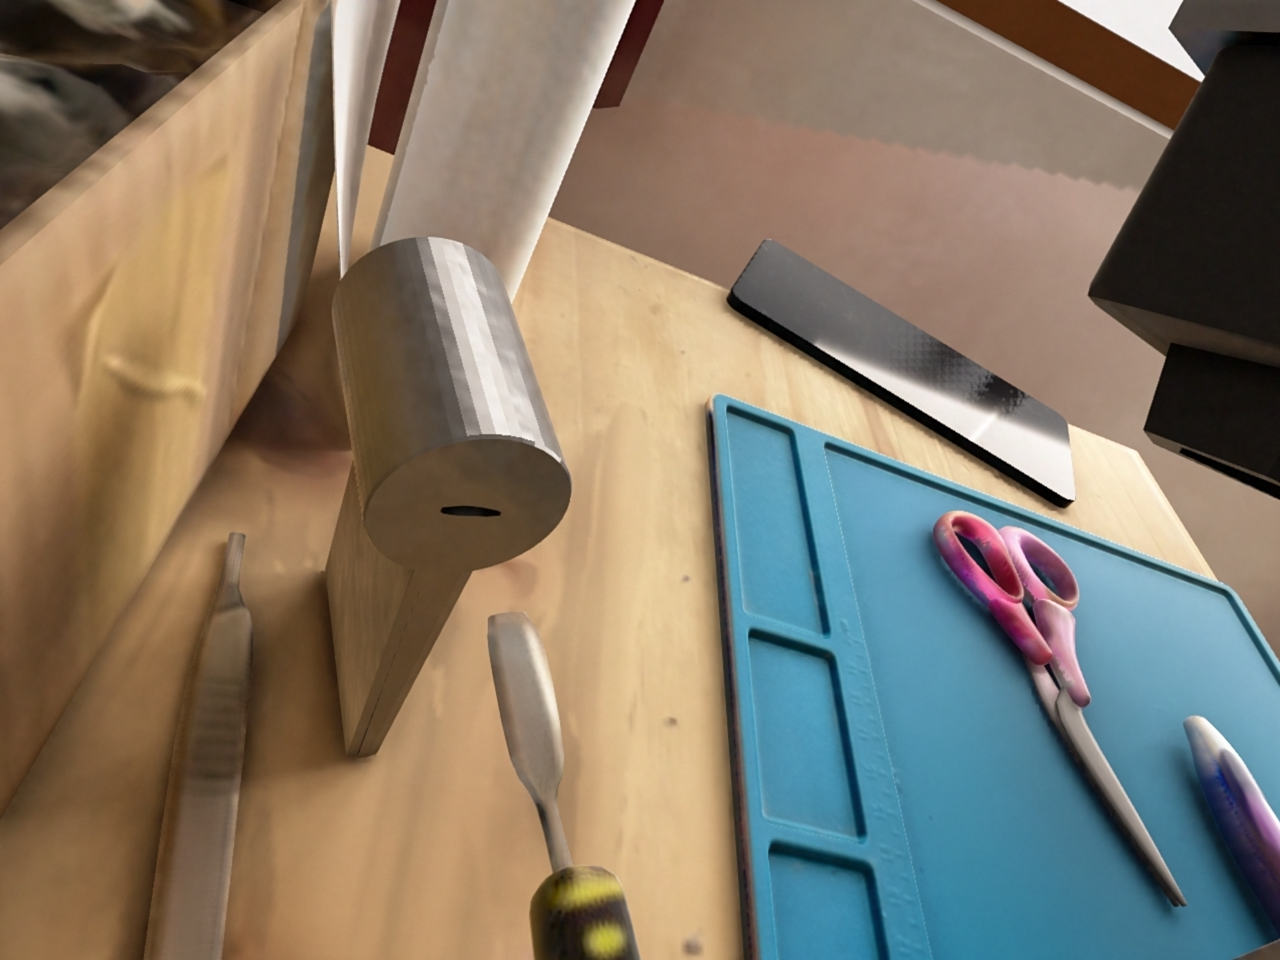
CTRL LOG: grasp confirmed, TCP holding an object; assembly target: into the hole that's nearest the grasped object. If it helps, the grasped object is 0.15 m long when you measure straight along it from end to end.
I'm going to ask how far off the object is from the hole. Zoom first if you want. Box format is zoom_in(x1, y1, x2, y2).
zoom_in(320, 420, 710, 810)
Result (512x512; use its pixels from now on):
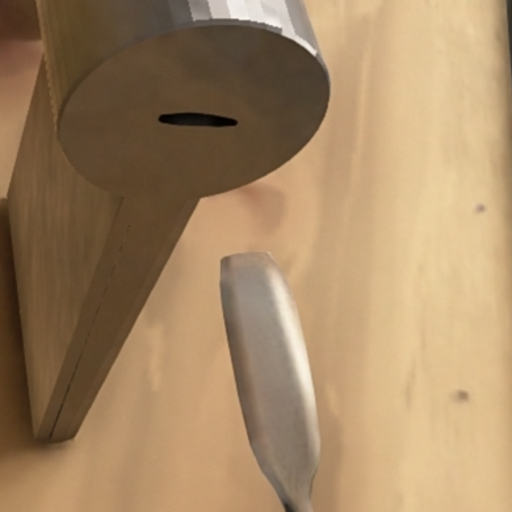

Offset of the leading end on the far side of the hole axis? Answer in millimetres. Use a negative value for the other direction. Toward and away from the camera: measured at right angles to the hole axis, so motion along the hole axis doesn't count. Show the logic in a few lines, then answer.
Leading end at (246, 252), hole at (199, 119)
Gap along the axis ≈ 14.9 mm
Pushed straight in, it lands at (217, 142)
Its miss has a component of 26.5 px away from the camera
Scale that way ≈ 5.63 px/mm
Offset = 26.5 / 5.63 = 4.7 mm
So: 4.7

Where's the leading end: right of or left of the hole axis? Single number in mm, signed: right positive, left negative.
1.3

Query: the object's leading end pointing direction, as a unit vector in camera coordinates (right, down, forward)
[-0.29, -0.74, 0.60]

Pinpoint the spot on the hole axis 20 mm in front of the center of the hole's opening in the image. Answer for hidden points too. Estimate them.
(237, 274)

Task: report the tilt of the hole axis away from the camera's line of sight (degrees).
51 deg

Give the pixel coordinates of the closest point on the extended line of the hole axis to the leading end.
(227, 232)

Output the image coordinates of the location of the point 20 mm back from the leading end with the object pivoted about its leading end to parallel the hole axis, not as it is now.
(291, 429)

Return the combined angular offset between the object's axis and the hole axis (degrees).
0 deg
